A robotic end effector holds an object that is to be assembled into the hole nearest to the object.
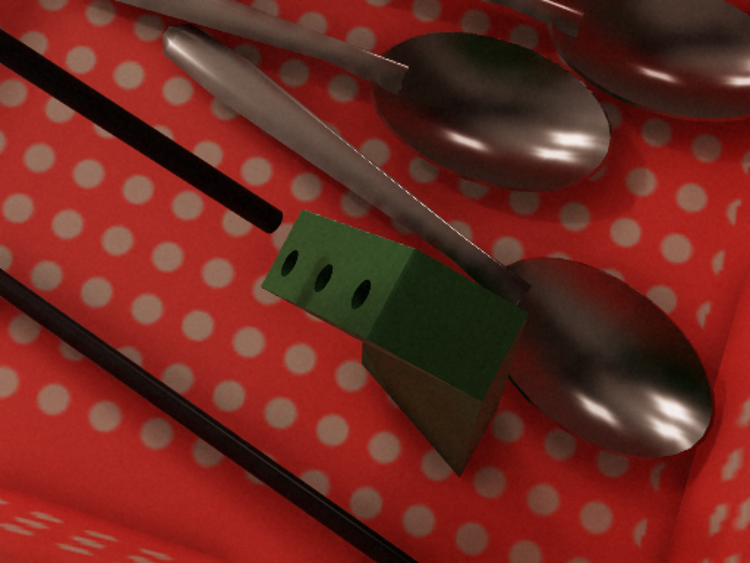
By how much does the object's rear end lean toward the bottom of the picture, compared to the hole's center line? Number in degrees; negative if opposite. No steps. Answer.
-3
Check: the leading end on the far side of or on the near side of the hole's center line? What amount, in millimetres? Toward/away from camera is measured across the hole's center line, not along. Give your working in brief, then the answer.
Leading end at (274, 222), hole at (323, 278)
Gap along the axis ≈ 13.7 mm
Pushed straight in, it lands at (330, 253)
Its miss has a component of 5.9 px to the far side
Scale that way ≈ 1.89 px/mm
Offset = 5.9 / 1.89 = 3.1 mm
Final answer: 3.1 mm to the far side
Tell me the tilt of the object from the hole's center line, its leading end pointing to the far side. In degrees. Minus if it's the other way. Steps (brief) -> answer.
If it were straight, the object would be seen about 70° from end-on
It's seen about 62° from end-on
Its rear end leans 70 - 62 = 8° to the near side, so its leading end points to the far side
Final answer: 8
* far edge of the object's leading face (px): (269, 219)
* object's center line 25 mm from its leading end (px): (178, 160)
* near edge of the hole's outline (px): (328, 281)
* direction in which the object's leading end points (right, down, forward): [0.72, 0.46, 0.52]
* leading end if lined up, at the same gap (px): (267, 247)
